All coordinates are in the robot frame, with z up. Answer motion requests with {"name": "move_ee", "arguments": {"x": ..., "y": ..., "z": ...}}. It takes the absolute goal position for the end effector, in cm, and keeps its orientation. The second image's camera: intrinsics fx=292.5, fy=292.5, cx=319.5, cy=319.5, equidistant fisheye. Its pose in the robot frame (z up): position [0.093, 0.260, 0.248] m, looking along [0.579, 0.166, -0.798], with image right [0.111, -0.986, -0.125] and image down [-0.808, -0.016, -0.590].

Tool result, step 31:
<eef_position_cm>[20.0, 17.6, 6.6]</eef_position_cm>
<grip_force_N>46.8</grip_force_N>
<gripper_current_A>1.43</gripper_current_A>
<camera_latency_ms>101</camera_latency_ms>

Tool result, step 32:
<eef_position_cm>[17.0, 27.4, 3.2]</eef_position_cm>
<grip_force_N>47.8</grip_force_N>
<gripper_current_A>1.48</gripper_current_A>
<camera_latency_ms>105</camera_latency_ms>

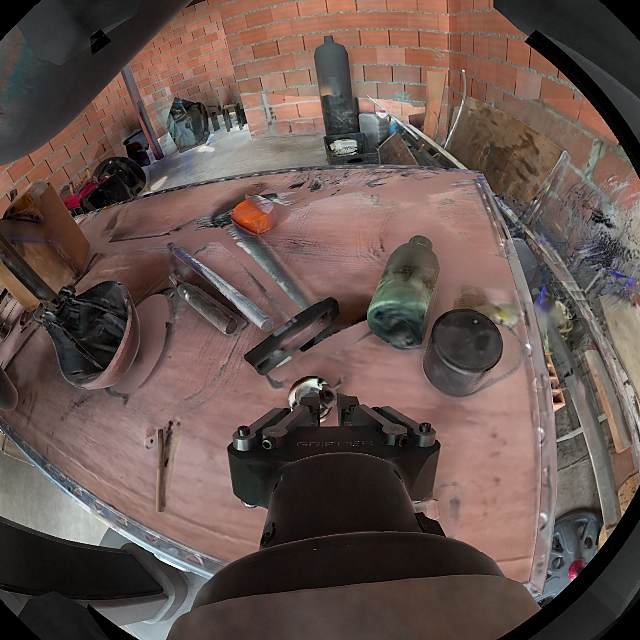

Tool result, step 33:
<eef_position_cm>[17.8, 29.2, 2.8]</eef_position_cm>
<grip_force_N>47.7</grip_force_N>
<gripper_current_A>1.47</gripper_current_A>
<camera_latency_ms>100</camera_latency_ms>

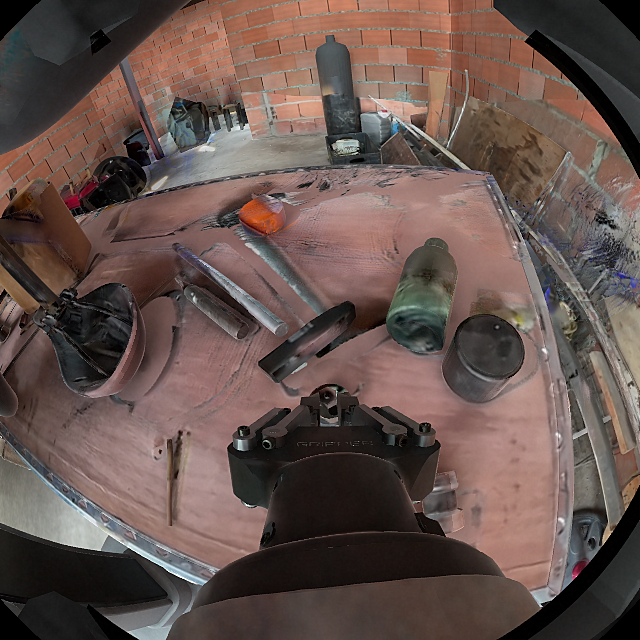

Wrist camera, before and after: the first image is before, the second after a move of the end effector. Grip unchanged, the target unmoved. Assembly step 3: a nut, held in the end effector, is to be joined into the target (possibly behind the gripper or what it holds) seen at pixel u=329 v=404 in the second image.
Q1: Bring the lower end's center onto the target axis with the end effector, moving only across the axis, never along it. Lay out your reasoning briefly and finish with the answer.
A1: Now at [17.8, 29.2, 2.8]
Move by [-0.2, -0.2, 0.0]
x: 17.8 - 0.2 = 17.6
y: 29.2 - 0.2 = 29.0
z: 2.8 + 0.0 = 2.8
Final answer: {"name": "move_ee", "arguments": {"x": 17.6, "y": 29.0, "z": 2.8}}
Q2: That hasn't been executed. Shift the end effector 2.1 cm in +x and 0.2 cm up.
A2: {"name": "move_ee", "arguments": {"x": 19.9, "y": 29.2, "z": 3.0}}
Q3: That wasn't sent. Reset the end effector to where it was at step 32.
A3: {"name": "move_ee", "arguments": {"x": 17.0, "y": 27.4, "z": 3.2}}
